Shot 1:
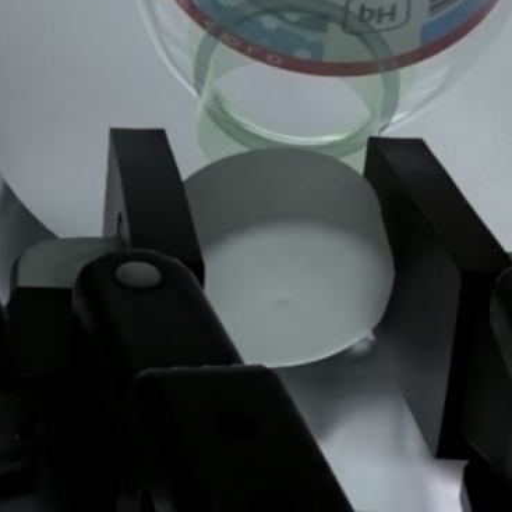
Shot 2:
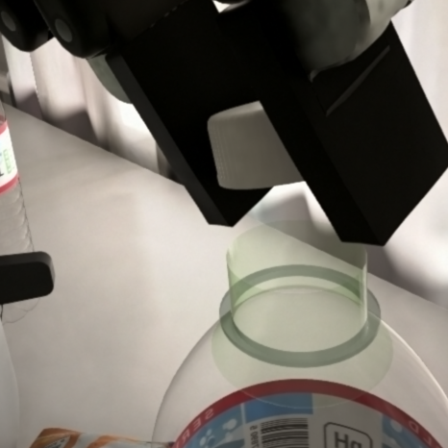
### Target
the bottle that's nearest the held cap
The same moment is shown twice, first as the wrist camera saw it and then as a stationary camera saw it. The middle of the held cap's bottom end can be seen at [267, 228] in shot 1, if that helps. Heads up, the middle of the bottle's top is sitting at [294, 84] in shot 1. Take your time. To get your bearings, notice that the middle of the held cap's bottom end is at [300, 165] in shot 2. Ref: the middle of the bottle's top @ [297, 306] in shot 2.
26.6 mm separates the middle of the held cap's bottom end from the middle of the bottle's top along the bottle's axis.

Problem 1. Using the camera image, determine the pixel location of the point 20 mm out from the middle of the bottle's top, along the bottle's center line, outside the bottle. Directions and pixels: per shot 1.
[275, 179]
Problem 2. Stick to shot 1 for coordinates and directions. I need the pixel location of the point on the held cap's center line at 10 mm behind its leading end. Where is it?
[279, 292]
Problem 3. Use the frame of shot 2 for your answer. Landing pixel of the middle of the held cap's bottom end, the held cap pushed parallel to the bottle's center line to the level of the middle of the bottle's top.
[305, 300]
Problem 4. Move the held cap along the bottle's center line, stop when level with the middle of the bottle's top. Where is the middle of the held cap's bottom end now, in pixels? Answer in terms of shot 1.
[293, 97]
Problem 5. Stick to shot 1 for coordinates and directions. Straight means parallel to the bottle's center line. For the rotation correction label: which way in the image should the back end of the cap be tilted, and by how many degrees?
Left, 16°
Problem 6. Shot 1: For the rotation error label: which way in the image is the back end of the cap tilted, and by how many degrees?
Right, 16°
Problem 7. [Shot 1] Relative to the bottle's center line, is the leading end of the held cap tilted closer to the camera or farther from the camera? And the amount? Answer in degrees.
Closer, 3 degrees
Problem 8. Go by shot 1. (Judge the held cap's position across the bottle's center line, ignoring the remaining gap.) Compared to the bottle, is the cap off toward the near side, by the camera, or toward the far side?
Toward the far side, 2.2 mm.
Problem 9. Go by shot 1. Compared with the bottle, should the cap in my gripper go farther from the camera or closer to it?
It should go closer to the camera.
